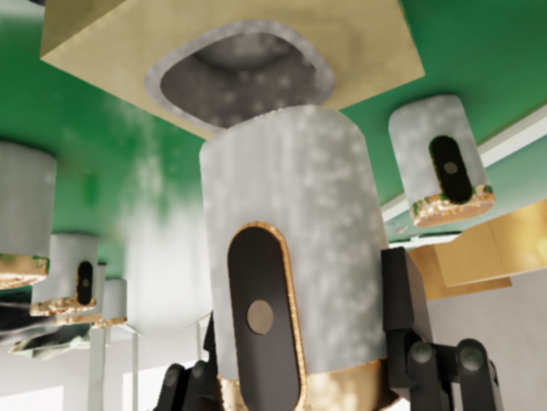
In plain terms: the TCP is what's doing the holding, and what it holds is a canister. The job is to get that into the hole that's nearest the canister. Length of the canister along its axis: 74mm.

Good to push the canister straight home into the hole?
No. Swing the canister's back end 4° toward the viewer, pivoting on its leading end. Move the canister 10.5 mm to the left. Then guide it straight in.
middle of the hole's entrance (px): (246, 89)
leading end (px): (285, 143)
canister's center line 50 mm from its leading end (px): (310, 300)
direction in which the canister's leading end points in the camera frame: [-0.16, -0.94, 0.29]
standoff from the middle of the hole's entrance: 22.1 mm
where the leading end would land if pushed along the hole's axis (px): (276, 87)
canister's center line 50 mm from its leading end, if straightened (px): (309, 300)
